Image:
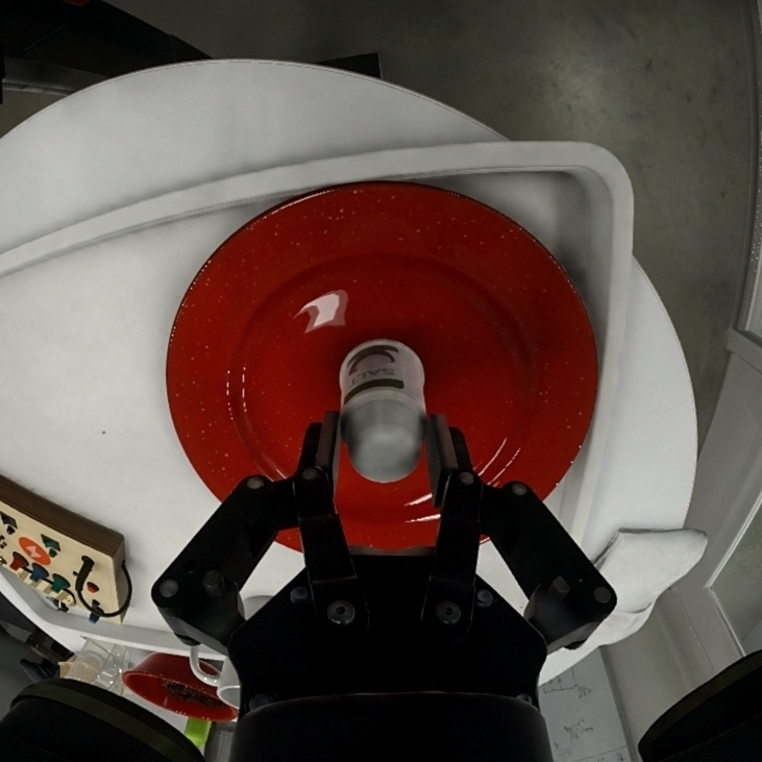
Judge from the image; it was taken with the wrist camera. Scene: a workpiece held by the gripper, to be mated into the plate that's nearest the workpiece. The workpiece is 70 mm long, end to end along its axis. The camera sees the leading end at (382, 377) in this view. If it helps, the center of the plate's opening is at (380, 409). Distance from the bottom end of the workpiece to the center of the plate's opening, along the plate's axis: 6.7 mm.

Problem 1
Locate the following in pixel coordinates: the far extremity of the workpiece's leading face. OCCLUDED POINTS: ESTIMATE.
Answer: (382, 414)

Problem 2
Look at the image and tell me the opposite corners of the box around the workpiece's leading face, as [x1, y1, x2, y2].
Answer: [339, 338, 423, 413]

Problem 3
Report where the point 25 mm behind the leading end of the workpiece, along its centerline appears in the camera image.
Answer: (383, 401)

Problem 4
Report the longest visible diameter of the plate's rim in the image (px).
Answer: 343 px

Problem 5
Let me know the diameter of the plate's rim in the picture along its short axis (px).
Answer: 297 px

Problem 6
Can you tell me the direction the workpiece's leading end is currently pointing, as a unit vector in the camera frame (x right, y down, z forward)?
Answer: [0.02, -0.46, 0.89]

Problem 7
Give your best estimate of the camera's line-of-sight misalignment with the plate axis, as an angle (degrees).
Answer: 31 degrees

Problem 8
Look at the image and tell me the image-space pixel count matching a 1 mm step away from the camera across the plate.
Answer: 1.5

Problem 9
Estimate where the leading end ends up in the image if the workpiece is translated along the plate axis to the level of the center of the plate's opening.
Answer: (381, 372)

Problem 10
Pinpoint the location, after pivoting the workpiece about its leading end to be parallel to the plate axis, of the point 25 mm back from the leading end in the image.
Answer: (382, 401)

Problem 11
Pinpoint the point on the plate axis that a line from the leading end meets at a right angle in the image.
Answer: (380, 415)

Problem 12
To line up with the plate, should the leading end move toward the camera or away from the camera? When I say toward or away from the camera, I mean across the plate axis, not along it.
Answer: Away

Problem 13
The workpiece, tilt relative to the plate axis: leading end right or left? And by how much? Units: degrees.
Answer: Left, 1 degree

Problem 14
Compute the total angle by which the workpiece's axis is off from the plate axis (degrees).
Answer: 1 degree
